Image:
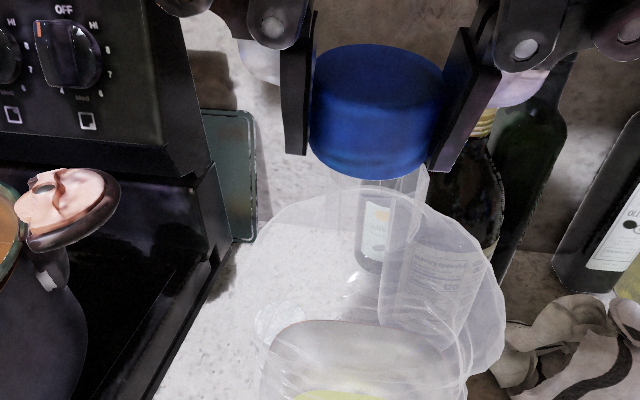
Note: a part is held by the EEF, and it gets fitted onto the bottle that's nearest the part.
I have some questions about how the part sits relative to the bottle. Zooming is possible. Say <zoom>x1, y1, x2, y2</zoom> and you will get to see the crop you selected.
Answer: <zoom>290, 40, 520, 270</zoom>
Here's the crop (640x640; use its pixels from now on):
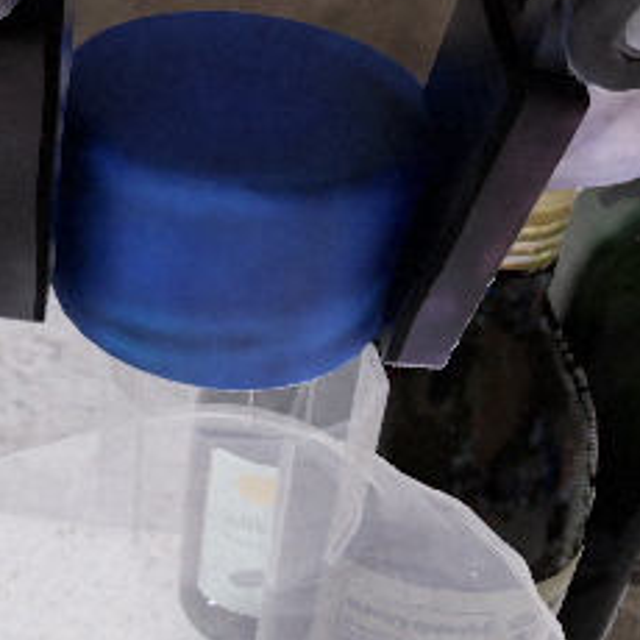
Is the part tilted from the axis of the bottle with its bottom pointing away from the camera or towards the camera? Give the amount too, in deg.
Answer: Away, 9°
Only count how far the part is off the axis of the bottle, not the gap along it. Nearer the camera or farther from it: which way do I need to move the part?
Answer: Nearer the camera.
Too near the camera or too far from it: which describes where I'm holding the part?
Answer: Too far from it.
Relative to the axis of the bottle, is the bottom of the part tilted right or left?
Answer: Left
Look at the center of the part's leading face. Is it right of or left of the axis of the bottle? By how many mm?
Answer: Left, 4.1 mm
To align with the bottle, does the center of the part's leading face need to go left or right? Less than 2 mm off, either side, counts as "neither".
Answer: Right
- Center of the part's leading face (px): (214, 283)
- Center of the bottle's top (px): (240, 362)
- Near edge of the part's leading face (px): (199, 394)
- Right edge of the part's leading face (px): (380, 307)
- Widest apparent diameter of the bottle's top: 291 px
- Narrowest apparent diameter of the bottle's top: 152 px
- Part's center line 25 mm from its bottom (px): (248, 98)
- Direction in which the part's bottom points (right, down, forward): [-0.05, 0.69, 0.72]
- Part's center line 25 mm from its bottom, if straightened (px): (231, 83)
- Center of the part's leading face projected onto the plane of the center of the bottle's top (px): (210, 333)
